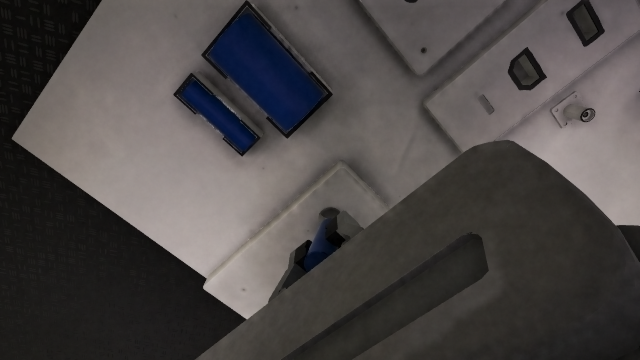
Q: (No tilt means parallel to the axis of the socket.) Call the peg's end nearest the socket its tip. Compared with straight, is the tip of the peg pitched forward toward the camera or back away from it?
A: The tip is pitched back away from the camera.

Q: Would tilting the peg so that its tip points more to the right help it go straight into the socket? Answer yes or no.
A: no

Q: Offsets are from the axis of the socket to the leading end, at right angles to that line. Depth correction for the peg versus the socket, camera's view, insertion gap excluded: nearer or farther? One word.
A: nearer
